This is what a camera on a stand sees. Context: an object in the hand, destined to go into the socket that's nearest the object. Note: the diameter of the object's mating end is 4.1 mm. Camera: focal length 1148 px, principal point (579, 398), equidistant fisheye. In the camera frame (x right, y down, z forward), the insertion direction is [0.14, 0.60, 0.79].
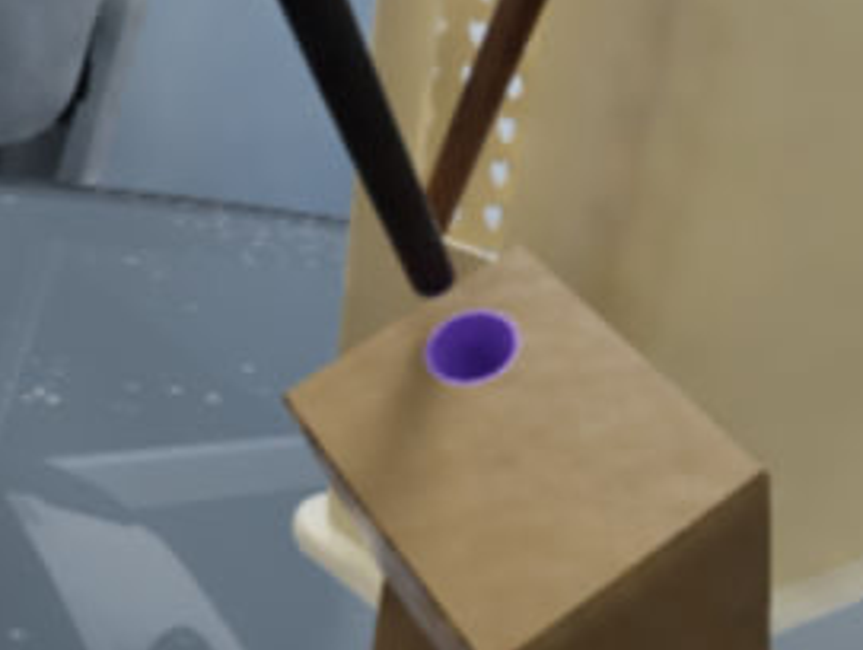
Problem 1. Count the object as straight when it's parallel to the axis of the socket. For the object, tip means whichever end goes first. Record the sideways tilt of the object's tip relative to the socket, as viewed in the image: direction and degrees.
Right, 4°
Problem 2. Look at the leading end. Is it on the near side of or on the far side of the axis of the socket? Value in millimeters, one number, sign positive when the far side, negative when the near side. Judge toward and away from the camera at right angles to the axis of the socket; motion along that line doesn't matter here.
5
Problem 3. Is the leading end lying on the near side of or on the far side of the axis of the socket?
far side
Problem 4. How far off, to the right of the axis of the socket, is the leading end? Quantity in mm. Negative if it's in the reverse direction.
-1
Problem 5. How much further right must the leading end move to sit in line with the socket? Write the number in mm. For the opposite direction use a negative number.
1
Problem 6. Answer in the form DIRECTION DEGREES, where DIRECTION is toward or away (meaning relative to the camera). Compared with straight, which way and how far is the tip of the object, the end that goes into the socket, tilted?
toward 7
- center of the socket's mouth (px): (472, 346)
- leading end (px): (436, 286)
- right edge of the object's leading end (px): (458, 278)
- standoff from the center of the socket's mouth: 3 mm
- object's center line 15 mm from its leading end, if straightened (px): (387, 139)
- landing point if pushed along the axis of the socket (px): (444, 310)
